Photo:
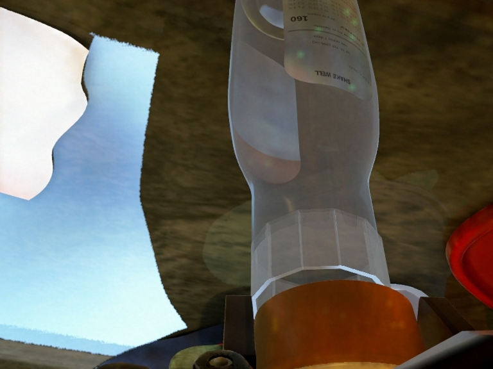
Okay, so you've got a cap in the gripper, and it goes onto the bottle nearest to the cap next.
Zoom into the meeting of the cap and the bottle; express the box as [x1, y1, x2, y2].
[220, 99, 490, 369]
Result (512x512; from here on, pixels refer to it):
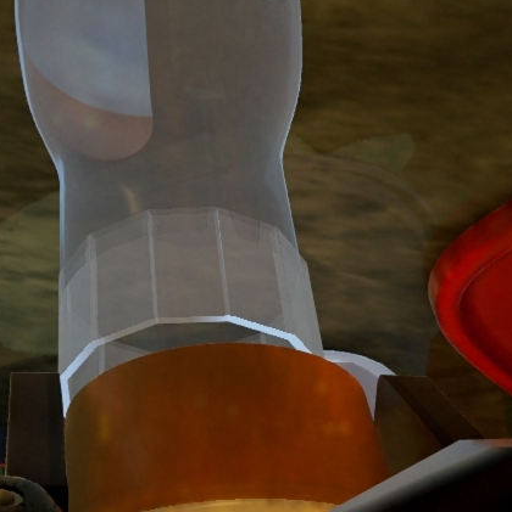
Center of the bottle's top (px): (191, 392)
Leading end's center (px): (214, 418)
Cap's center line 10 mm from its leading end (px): (221, 481)
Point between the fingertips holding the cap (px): (211, 427)
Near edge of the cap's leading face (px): (208, 342)
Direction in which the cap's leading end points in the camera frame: [-0.01, -0.77, 0.64]
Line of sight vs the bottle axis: 58 degrees
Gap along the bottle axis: 4 mm
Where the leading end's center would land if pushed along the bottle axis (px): (212, 397)
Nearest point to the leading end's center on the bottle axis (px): (193, 413)

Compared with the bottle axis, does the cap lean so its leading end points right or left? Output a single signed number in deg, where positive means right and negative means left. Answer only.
-1

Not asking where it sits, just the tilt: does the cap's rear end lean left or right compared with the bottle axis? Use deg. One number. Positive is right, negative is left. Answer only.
1

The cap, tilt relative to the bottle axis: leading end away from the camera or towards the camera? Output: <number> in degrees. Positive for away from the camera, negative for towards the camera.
-4

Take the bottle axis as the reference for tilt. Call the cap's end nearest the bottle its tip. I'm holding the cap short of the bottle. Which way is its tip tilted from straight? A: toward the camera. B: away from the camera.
A

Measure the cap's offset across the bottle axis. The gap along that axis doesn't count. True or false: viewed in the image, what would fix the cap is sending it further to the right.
False

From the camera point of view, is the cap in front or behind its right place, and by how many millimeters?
Behind, 2 mm

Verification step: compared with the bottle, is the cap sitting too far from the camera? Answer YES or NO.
YES
